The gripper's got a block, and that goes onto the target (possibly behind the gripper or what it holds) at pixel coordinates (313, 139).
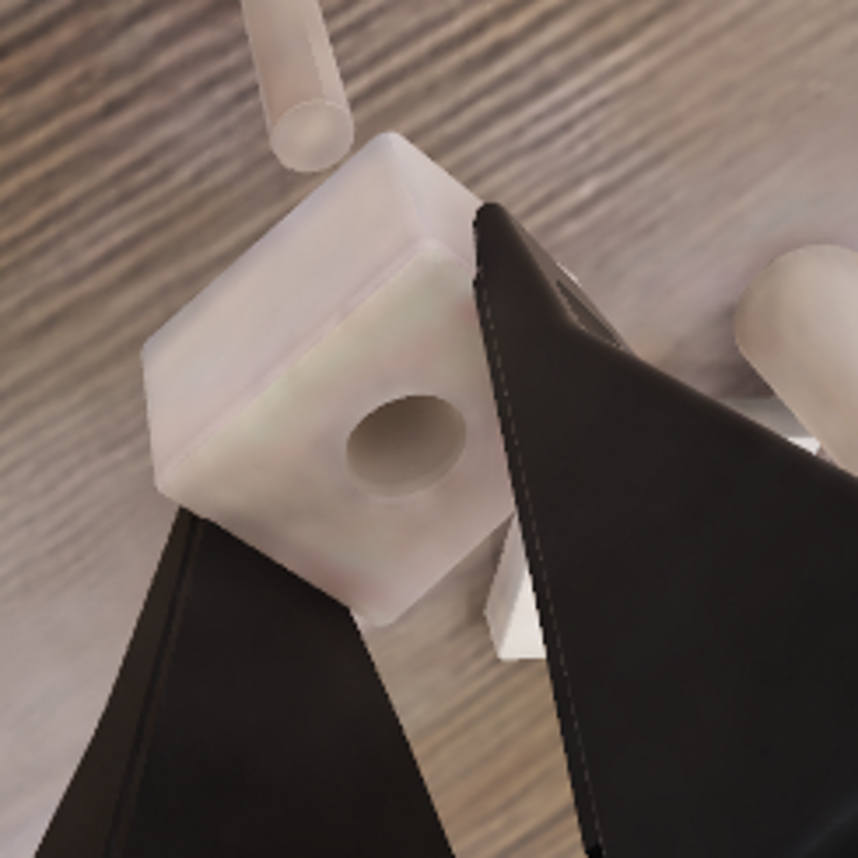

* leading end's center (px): (366, 315)
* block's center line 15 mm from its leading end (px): (403, 440)
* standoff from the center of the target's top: 23.1 mm
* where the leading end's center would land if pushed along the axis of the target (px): (327, 163)
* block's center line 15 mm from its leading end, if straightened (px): (399, 439)
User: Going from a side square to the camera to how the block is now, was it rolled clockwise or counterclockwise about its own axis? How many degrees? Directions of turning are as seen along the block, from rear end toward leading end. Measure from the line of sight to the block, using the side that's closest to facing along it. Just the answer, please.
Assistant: counterclockwise, 29°
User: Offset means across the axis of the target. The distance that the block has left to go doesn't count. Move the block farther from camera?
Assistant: No
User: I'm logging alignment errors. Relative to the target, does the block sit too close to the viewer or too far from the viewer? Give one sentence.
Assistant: It sits too far from the viewer.
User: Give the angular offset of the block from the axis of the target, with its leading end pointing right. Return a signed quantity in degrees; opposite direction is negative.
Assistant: -1
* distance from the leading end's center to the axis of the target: 3.4 mm
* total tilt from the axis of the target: 2°
